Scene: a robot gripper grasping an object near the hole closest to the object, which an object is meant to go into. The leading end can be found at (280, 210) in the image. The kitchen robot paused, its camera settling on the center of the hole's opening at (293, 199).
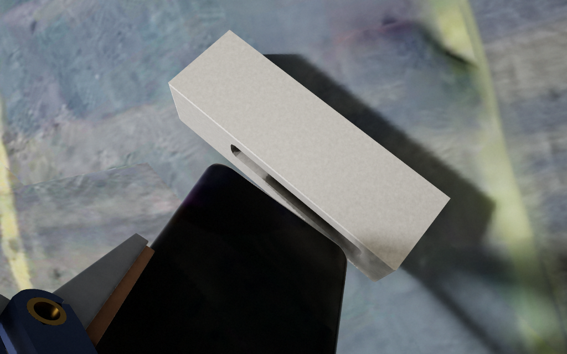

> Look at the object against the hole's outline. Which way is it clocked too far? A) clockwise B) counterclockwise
A
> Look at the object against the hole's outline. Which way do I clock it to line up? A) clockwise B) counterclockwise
B
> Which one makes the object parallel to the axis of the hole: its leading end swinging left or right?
Right
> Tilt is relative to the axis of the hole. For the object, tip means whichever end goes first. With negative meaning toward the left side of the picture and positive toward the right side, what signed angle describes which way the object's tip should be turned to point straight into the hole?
+13°
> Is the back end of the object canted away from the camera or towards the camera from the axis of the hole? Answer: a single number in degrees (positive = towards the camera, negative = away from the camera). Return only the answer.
+41
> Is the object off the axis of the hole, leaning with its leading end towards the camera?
No
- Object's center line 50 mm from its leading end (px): (252, 284)
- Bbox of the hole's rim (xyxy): [230, 141, 363, 258]
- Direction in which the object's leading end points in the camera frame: [0.20, -0.49, 0.85]
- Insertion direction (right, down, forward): [0.65, -0.69, 0.31]
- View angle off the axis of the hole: 73 degrees
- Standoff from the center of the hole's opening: 0.0088 m
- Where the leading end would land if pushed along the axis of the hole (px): (292, 196)
